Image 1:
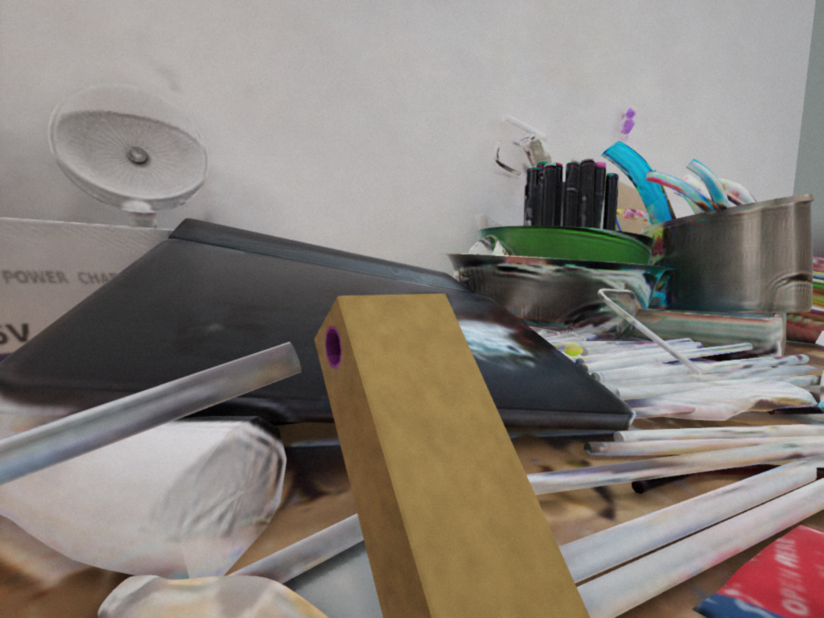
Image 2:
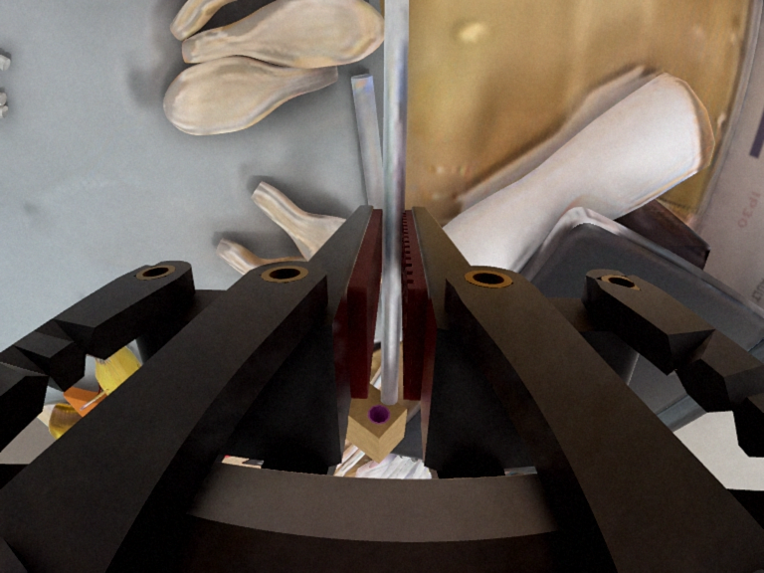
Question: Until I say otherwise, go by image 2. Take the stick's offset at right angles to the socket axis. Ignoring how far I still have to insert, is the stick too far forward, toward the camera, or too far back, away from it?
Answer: It's too far back.
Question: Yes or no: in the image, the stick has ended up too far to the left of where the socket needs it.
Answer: No
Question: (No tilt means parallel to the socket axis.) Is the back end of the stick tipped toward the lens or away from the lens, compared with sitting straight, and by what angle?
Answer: Away from the lens, 15°
